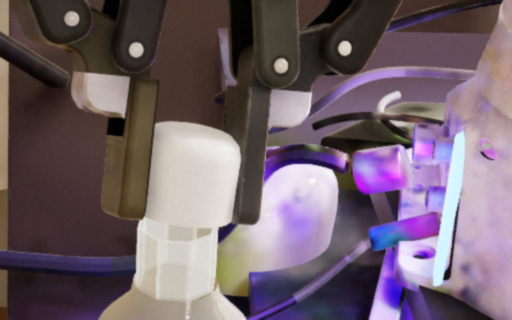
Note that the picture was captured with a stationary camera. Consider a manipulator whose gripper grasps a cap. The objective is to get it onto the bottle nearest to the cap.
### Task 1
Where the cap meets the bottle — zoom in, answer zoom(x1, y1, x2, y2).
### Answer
zoom(80, 90, 260, 270)
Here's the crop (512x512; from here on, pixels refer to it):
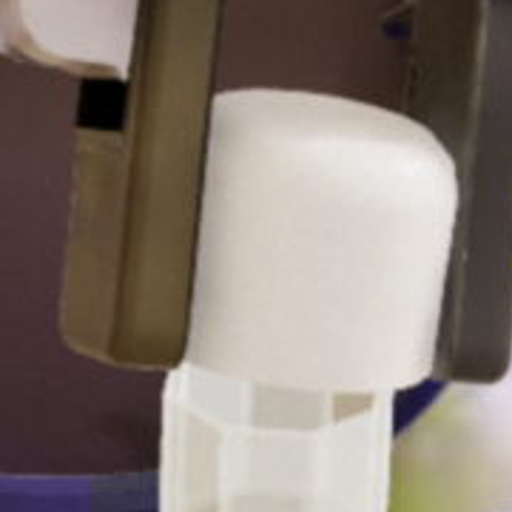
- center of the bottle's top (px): [279, 381]
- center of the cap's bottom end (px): [284, 347]
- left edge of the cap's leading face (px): [136, 324]
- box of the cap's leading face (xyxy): [136, 301, 431, 395]
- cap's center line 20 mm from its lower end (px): [317, 148]
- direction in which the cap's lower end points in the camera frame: [-0.17, 0.96, 0.24]
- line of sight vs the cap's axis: 74°
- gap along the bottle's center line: 0.0048 m
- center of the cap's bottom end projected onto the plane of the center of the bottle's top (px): [282, 391]
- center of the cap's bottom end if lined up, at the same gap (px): [281, 337]
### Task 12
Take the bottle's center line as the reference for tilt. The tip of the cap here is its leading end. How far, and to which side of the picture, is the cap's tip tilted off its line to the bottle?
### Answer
7° to the left
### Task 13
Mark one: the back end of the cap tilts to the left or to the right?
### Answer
right
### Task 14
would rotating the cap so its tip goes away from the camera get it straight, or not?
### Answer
yes
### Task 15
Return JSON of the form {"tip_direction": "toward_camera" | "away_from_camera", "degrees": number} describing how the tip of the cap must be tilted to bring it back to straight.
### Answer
{"tip_direction": "away_from_camera", "degrees": 12}
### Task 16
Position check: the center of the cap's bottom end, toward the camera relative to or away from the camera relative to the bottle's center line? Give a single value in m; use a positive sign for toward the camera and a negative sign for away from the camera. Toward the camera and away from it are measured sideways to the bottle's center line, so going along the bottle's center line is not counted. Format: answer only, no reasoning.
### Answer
0.0019
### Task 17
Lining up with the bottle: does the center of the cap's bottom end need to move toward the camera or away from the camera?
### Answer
away
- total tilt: 14°
